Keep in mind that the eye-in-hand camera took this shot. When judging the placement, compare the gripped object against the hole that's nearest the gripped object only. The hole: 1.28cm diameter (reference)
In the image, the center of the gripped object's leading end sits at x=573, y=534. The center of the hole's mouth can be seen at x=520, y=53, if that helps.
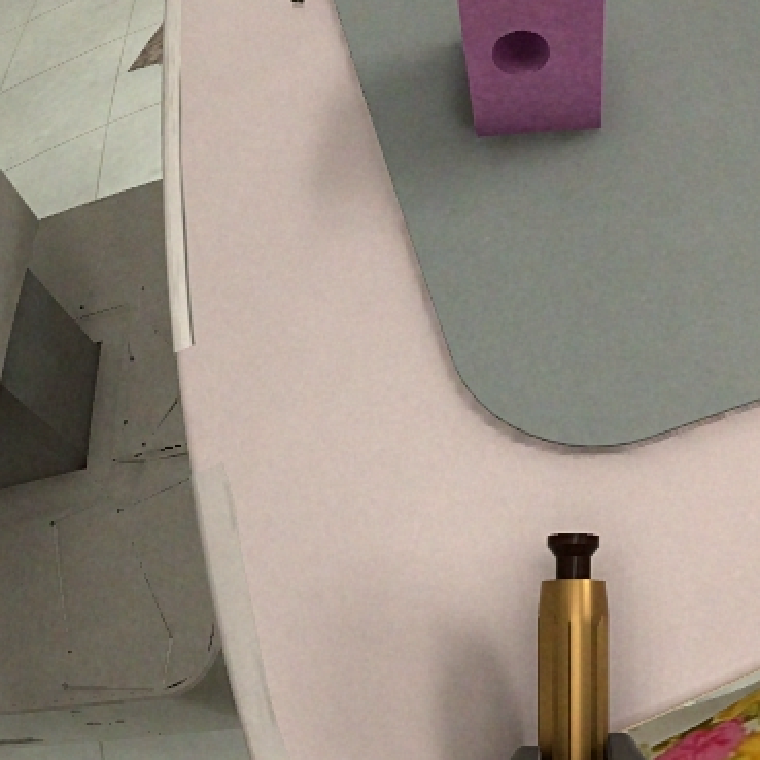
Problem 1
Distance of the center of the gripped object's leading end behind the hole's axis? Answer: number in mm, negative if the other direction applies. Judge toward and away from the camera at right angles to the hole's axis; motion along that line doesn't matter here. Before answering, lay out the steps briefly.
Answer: Leading end at x=573, y=534, hole at x=520, y=53
Gap along the axis ≈ 110.3 mm
Pushed straight in, it lands at x=533, y=71
Its miss has a component of 18.5 px away from the viewer
Scale that way ≈ 3.43 px/mm
Offset = 18.5 / 3.43 = 5.4 mm
Answer: +5.4

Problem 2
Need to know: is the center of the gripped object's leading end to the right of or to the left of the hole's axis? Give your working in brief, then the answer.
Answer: Leading end at x=573, y=534, hole at x=520, y=53
Gap along the axis ≈ 110.3 mm
Pushed straight in, it lands at x=533, y=71
Its miss has a component of 11.0 px to the right
Scale that way ≈ 4.5 px/mm
Offset = 11.0 / 4.5 = 2.4 mm
Answer: Right

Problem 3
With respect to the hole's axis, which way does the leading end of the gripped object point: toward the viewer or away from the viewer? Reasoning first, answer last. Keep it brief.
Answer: If it were straight, the gripped object would be seen about 71° from end-on
It's seen about 83° from end-on
Its back end leans 83 - 71 = 12° away from the viewer, so its leading end points toward the viewer
Answer: Toward

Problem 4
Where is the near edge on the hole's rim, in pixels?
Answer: x=518, y=30

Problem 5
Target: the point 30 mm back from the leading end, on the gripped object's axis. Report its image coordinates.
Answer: x=573, y=735
